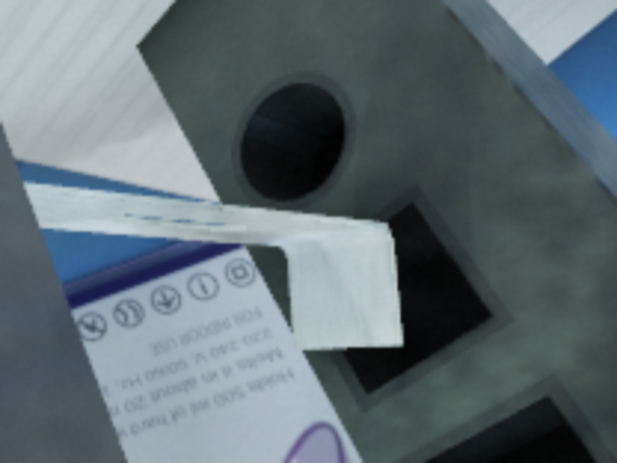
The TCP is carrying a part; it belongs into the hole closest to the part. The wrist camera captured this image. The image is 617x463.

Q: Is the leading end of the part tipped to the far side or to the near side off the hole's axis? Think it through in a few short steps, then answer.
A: Leading end at (342, 289)
50 mm back along its center line: (79, 278)
If it were straight, that would be at (111, 246)
The difference has a component of 28.2 px to the far side
At about 5.57 px/mm, that's 28.2 / 5.57 = 5.1 mm
Its back end leans asin(5.1 / 50) = 6° that way, so its leading end points to the near side
Final answer: Near side
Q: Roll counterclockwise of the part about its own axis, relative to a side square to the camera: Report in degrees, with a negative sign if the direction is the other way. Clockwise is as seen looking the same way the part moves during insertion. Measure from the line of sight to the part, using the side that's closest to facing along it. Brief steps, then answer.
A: Across its leading end, its midline runs from (337, 233) to (346, 347)
Square to the camera, that would run from (344, 232) to (340, 347)
So it's rolled about 8° counterclockwise
Final answer: 8
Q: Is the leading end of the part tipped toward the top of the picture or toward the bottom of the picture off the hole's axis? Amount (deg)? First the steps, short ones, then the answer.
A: Leading end at (342, 289)
50 mm back along its center line: (79, 278)
If it were straight, that would be at (111, 246)
The difference has a component of 38.2 px toward the bottom of the picture
At about 8.19 px/mm, that's 38.2 / 8.19 = 4.7 mm
Its back end leans asin(4.7 / 50) = 5° that way, so its leading end points toward the top of the picture
Final answer: Up, 5°
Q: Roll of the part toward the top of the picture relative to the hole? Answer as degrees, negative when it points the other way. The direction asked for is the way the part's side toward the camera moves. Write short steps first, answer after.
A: Across its leading end, its midline runs from (337, 233) to (346, 347)
Matched to the hole, that would run from (315, 244) to (371, 338)
So it's rolled about 30° toward the bottom of the picture
Final answer: -30
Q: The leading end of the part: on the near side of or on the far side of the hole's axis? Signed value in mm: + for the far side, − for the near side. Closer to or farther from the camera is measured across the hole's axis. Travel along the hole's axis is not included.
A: 0.8
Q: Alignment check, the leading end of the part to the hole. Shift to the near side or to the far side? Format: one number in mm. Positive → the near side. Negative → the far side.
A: 0.8
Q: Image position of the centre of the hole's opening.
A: (389, 299)
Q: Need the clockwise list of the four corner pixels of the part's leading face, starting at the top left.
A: (289, 241), (392, 223), (402, 345), (297, 349)
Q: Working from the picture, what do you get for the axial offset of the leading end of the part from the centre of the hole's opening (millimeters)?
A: 12.8 mm
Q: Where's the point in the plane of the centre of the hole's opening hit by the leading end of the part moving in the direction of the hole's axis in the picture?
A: (385, 298)
